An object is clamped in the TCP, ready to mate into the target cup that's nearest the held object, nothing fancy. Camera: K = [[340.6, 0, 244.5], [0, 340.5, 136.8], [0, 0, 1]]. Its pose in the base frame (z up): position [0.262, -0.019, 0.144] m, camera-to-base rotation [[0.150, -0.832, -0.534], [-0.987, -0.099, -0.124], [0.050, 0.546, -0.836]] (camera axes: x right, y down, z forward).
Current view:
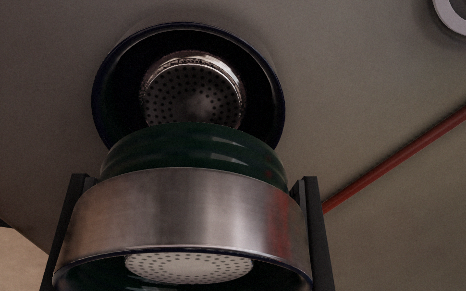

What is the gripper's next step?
Tilt the object's tail end 19° closer to the camera, pivoting on its leading end. Shift the object 4.8 mm left and 13.2 mm closer to the camera. Then guide it straight in.
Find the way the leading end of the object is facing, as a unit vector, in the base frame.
[0.33, 0.02, -0.94]
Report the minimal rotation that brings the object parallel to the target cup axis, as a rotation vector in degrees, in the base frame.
[-1, 19, 0]
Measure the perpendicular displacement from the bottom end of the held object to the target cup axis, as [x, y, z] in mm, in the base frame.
[13.4, 4.3, 0.0]
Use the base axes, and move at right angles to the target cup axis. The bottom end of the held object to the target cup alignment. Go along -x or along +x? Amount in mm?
+x, 13.4 mm
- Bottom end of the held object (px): (197, 177)
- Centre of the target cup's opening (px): (190, 119)
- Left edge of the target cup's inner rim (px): (95, 106)
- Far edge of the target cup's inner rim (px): (182, 187)
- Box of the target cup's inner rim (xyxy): [97, 28, 280, 187]
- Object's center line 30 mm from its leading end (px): (190, 267)
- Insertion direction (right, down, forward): [-0.05, -0.55, 0.84]
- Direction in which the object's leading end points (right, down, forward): [-0.02, -0.79, 0.61]
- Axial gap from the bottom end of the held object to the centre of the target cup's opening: 15.5 mm
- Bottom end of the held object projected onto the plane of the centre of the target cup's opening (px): (199, 151)
